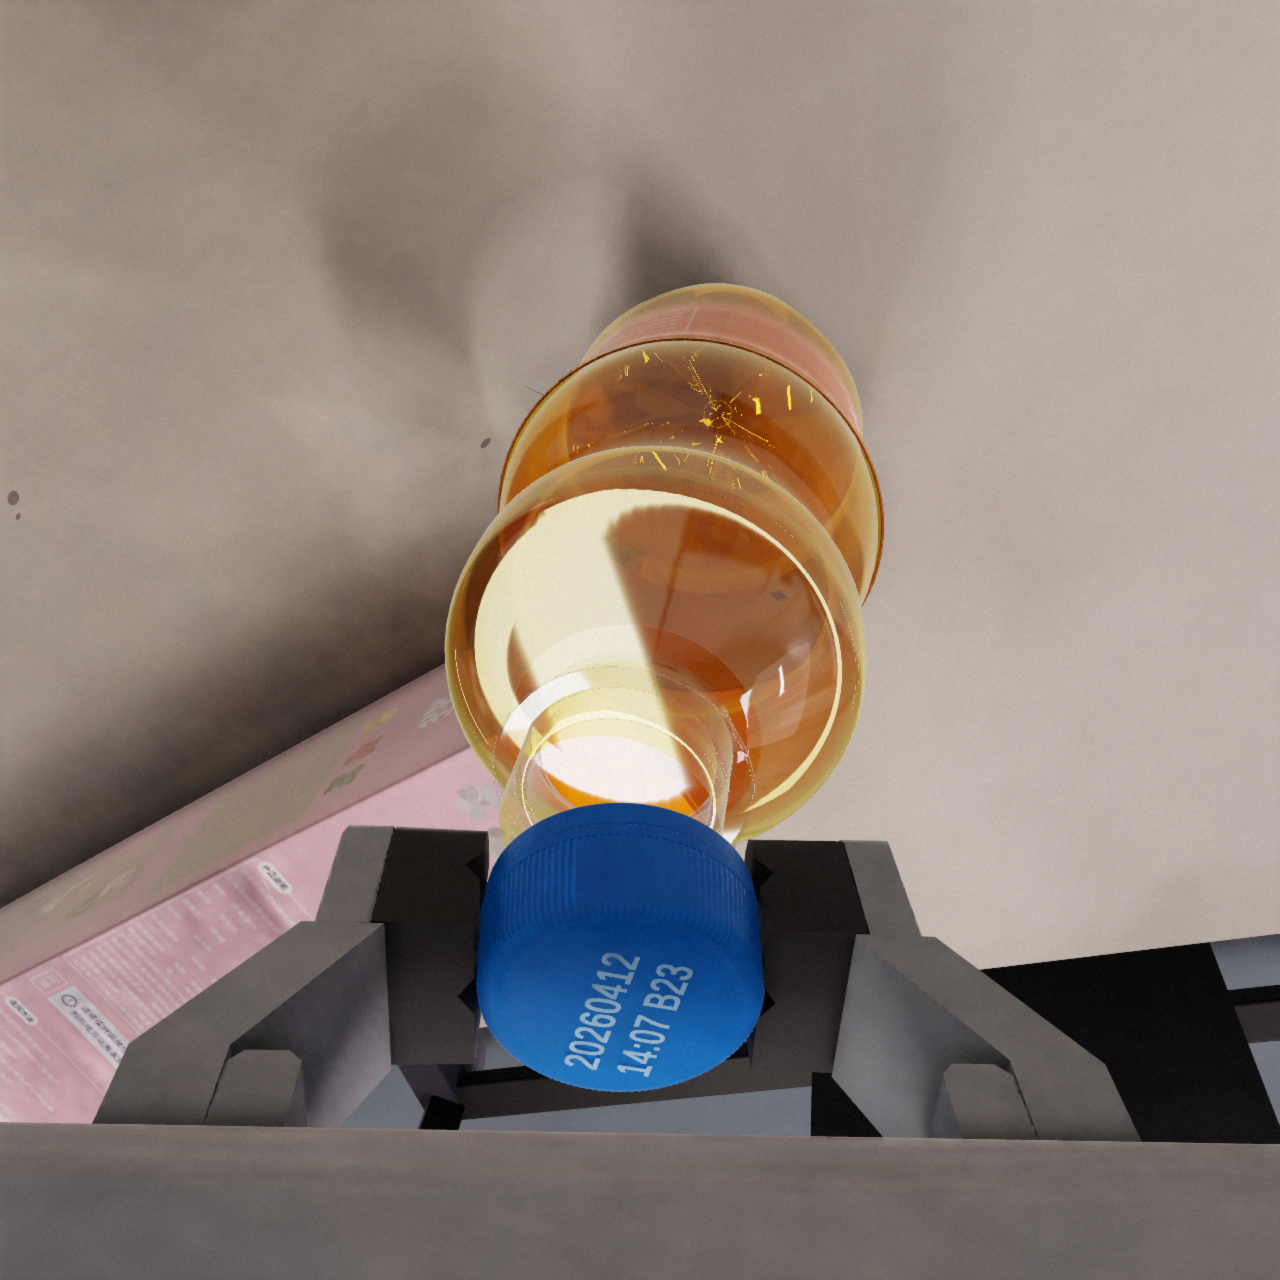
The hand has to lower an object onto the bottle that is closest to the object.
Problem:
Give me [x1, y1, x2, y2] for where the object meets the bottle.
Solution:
[400, 600, 830, 1030]
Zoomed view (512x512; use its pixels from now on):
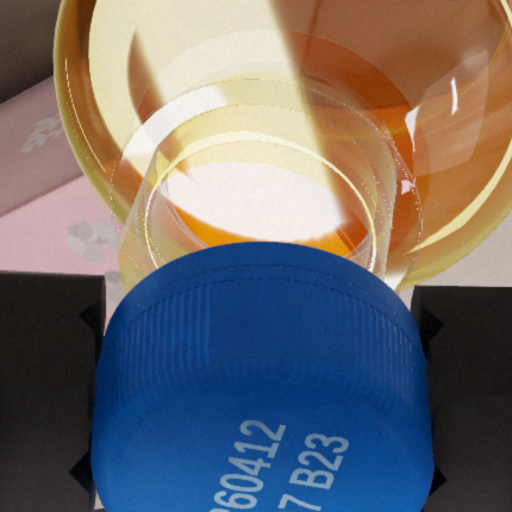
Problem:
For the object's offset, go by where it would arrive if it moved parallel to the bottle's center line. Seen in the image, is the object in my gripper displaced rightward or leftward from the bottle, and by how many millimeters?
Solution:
Rightward, 2.9 mm
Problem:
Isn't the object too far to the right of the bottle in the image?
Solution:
Yes
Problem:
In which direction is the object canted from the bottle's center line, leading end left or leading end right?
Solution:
left
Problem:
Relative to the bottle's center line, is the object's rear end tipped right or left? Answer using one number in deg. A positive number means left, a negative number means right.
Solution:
-9
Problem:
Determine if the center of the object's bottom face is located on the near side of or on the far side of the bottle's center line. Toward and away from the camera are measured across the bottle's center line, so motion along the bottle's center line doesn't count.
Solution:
near side
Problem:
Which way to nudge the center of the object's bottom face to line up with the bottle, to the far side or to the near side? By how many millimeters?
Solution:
0.7 mm to the far side
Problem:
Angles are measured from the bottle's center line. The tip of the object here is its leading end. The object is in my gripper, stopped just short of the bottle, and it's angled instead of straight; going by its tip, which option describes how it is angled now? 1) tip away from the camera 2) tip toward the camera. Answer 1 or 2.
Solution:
2
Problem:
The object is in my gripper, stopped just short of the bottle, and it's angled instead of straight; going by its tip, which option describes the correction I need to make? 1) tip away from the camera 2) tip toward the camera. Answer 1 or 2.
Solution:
1
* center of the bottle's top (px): (259, 238)
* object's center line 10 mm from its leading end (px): (262, 446)
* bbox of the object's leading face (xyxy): [102, 236, 421, 464]
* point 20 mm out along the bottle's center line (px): (224, 373)
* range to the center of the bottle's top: 14.7 cm
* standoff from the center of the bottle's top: 17.6 mm
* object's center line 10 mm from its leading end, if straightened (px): (244, 437)
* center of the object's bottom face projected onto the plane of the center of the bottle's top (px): (289, 239)
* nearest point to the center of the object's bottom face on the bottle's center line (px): (228, 355)
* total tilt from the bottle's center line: 10°
